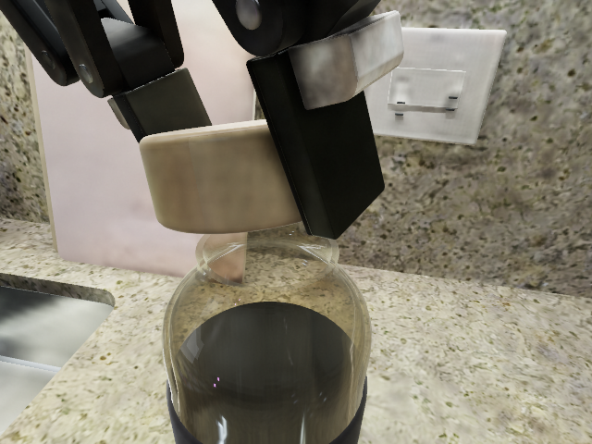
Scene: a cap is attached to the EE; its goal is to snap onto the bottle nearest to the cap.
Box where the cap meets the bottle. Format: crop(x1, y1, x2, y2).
crop(110, 50, 460, 400)
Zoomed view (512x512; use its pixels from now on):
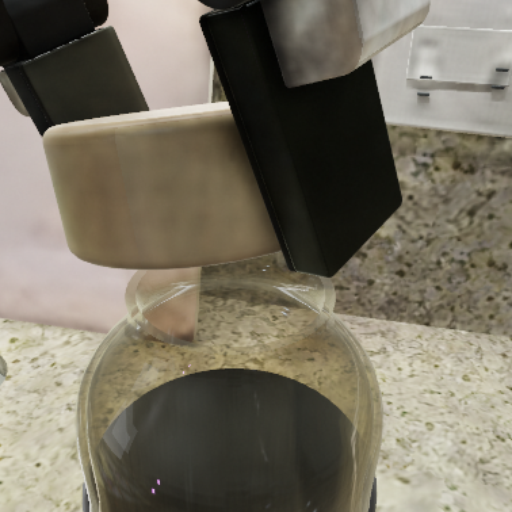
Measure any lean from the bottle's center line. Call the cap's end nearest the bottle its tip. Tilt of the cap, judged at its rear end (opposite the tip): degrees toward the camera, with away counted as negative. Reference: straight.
-12°
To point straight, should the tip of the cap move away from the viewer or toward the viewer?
away
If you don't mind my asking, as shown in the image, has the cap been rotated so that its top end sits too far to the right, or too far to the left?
Its top end sits 7° too far to the left.
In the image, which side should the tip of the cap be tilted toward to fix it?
Left
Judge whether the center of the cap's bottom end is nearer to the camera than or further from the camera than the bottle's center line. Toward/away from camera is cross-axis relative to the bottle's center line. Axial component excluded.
nearer
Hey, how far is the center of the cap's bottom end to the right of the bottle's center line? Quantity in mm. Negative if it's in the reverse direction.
-3.5
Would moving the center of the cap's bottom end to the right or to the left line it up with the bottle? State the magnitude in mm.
3.5 mm right
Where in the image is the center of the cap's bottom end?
(212, 227)
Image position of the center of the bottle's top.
(231, 287)
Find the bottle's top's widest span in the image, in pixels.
213
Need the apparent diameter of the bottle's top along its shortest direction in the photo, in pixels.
115
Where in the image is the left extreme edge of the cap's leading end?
(74, 245)
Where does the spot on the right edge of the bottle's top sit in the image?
(335, 285)
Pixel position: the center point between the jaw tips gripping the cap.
(234, 238)
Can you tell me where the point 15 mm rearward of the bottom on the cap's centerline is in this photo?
(200, 144)
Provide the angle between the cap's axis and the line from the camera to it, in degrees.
76
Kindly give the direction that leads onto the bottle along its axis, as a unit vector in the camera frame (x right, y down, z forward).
[-0.04, 0.87, 0.48]
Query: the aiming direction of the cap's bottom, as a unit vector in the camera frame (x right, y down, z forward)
[0.11, 0.95, 0.30]
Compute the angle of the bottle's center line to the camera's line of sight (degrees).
57
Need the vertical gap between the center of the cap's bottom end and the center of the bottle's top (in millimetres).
13.8
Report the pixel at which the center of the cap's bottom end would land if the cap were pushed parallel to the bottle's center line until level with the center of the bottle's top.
(214, 290)
